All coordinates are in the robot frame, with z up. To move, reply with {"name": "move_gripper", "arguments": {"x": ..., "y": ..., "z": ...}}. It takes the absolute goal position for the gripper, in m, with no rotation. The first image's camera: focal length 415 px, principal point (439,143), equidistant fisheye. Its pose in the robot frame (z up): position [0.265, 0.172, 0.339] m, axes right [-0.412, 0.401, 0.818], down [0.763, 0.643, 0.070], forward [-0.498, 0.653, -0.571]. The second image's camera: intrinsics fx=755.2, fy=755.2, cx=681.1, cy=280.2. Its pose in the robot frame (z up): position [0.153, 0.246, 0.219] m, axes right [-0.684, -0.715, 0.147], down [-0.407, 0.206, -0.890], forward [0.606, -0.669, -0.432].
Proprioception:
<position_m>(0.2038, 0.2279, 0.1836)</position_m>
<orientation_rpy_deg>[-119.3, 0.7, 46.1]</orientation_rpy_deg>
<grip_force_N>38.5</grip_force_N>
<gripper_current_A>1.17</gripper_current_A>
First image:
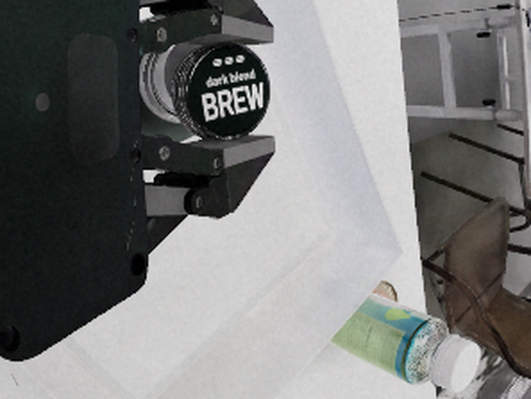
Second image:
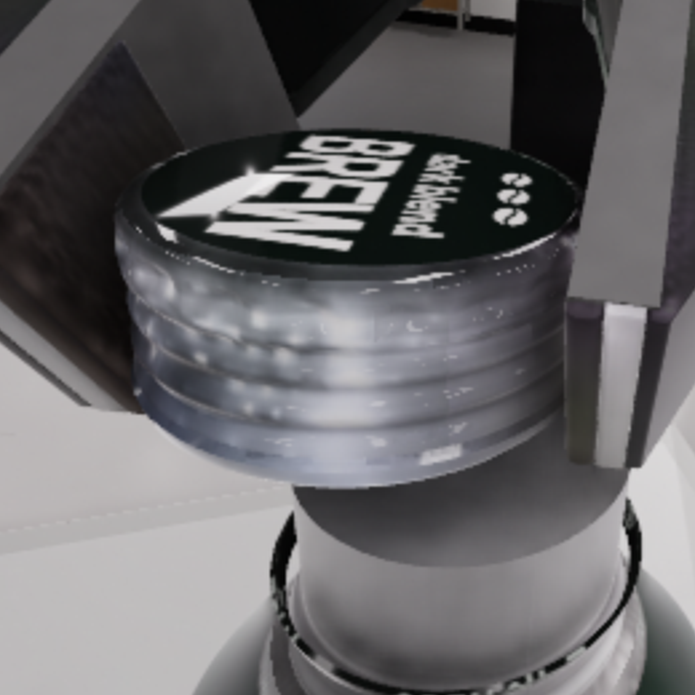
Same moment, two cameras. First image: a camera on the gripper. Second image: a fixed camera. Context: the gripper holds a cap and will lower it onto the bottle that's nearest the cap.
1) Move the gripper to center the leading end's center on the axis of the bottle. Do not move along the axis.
{"name": "move_gripper", "arguments": {"x": 0.1997, "y": 0.2208, "z": 0.1836}}

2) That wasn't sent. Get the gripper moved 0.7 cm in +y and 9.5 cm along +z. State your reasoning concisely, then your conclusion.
Now at (0.2038, 0.2279, 0.1836)
Move by (0.0000, 0.0070, 0.0950)
x: 0.2038 + 0.0000 = 0.2038
y: 0.2279 + 0.0070 = 0.2349
z: 0.1836 + 0.0950 = 0.2786
So: {"name": "move_gripper", "arguments": {"x": 0.2038, "y": 0.2349, "z": 0.2786}}
